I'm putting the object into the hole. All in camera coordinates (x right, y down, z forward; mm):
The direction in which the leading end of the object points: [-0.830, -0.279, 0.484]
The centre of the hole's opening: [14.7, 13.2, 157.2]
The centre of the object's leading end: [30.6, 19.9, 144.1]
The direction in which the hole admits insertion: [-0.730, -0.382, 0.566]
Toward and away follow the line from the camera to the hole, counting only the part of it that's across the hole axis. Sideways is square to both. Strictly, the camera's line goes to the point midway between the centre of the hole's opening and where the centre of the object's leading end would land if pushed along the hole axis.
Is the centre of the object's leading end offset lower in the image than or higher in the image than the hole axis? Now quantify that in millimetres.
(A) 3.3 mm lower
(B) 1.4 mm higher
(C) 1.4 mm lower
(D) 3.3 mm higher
B

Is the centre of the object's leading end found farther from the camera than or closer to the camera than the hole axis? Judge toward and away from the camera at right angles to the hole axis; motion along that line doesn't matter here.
Closer

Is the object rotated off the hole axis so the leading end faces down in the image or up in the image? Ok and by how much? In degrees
8.1 deg down

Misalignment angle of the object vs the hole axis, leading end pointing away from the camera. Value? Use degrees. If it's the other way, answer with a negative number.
-5.0
